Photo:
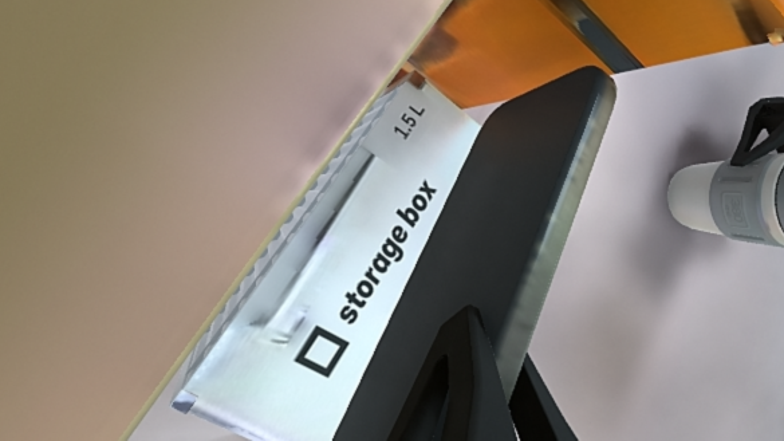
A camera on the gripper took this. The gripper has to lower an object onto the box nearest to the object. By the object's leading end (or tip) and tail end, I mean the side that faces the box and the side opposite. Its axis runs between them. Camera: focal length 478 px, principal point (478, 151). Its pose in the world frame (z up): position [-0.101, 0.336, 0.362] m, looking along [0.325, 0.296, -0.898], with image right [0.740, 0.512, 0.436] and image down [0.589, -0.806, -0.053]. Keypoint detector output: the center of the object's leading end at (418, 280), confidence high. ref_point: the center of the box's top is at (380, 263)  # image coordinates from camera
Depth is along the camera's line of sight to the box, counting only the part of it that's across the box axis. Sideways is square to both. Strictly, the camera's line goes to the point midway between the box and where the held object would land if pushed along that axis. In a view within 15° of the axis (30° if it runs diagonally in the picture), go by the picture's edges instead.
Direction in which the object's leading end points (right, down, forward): [-0.49, 0.16, 0.86]
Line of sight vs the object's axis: 22.8°
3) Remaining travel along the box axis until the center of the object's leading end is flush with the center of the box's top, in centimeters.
Can't tell exactly from this far: roughly 6.1 to 9 cm. A closer look would settle it.
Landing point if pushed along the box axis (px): (370, 252)
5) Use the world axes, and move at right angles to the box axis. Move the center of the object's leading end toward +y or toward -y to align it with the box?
-y
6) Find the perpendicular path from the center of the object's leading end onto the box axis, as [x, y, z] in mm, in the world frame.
[9.0, -2.4, 0.0]
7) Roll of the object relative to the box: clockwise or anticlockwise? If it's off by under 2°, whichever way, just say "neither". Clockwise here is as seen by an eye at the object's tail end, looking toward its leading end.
Anticlockwise
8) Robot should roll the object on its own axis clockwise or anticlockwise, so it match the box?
clockwise
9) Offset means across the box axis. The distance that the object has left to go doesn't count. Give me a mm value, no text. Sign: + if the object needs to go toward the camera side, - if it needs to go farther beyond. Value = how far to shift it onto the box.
-9
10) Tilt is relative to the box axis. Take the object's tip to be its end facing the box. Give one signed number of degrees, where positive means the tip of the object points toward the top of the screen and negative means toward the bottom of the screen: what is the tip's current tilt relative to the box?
-7.0
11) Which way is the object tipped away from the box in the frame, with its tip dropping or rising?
dropping
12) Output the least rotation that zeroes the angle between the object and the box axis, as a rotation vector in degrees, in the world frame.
[7, 1, 0]
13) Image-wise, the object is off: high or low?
High
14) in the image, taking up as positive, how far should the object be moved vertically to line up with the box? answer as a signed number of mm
-3 mm
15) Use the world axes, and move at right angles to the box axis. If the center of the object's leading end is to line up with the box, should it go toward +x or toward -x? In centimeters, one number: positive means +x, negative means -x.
0.9
